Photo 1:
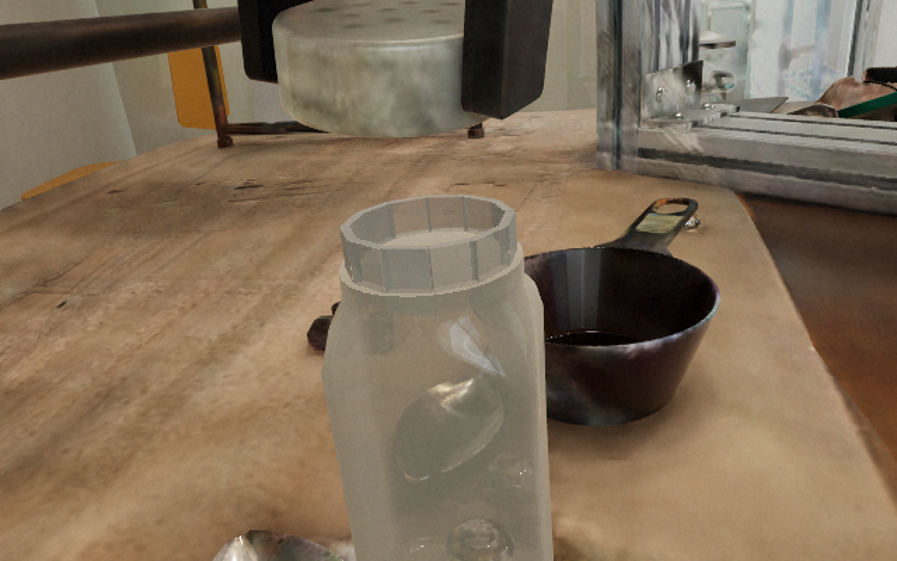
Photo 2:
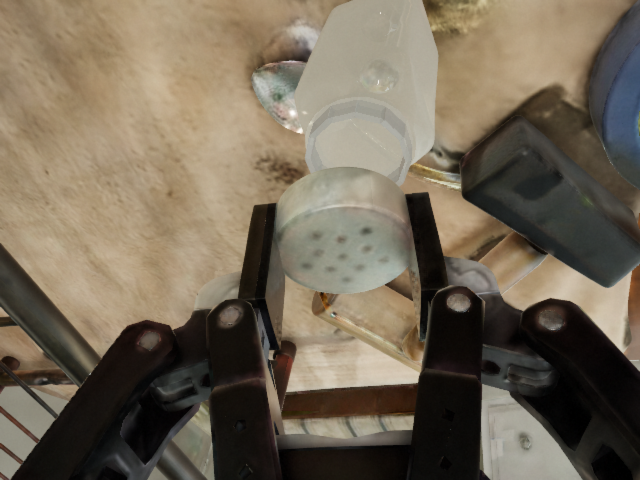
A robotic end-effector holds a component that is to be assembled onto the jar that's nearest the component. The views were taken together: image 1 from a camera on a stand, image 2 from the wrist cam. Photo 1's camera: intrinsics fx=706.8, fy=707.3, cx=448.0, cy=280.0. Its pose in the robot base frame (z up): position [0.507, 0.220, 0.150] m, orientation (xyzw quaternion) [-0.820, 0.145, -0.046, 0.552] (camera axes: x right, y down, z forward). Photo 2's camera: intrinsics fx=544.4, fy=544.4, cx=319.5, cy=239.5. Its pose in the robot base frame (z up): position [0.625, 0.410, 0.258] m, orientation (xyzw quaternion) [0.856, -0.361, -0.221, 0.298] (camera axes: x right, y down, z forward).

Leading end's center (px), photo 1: [394, 101]
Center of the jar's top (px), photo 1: [427, 218]
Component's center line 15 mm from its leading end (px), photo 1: [391, 16]
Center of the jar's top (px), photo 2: [356, 160]
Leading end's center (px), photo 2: [341, 215]
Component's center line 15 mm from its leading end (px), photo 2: [343, 252]
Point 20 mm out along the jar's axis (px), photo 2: [349, 197]
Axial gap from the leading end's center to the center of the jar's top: 24 mm
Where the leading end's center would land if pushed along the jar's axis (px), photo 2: [351, 170]
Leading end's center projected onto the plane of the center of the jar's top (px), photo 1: [408, 224]
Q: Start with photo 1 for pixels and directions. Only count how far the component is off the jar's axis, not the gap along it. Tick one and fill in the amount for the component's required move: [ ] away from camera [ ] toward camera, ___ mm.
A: Away from camera, 2 mm
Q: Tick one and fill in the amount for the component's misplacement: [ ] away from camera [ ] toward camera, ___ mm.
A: Toward camera, 2 mm
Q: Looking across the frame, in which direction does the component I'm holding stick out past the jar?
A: To the left.
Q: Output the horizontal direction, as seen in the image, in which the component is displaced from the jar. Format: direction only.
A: left
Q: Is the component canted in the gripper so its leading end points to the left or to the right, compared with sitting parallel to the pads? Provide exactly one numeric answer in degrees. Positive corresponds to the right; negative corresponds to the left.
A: 0
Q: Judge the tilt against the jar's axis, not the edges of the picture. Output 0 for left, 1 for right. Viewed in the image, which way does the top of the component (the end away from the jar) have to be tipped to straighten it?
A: 0
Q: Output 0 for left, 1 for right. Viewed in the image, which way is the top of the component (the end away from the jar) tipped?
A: 1
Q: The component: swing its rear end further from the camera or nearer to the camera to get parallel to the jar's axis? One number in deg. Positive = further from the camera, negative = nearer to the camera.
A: 10
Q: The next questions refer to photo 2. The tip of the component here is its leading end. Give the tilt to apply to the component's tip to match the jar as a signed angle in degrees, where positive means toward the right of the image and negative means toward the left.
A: +10°
